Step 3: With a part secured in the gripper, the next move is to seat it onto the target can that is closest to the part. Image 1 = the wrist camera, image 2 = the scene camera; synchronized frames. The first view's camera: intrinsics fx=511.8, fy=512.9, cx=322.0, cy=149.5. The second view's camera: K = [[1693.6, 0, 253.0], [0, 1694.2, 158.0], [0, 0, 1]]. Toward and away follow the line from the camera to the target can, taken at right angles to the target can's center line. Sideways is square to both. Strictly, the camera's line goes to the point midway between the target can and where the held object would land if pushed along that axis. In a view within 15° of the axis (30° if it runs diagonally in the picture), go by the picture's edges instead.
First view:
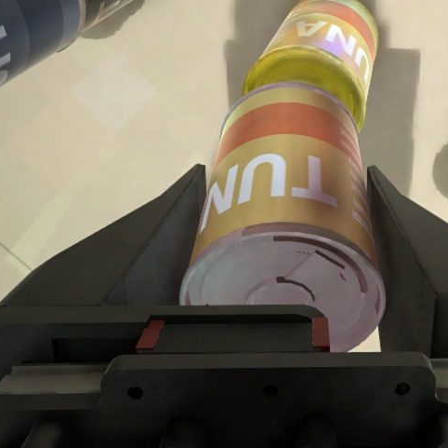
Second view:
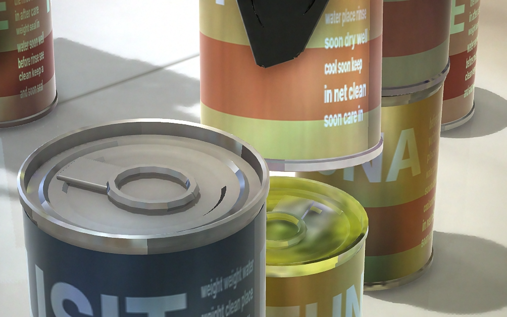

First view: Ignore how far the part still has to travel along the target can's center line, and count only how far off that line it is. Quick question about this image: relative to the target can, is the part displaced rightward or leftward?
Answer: It's displaced rightward.
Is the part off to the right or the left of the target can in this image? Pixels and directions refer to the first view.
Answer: The right
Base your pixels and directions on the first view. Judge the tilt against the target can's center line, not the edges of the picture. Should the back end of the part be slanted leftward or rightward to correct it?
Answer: It should be slanted leftward.
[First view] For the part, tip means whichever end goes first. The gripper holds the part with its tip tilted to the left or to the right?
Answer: The tip is tilted to the left.
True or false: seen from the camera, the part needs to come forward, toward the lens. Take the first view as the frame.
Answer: True
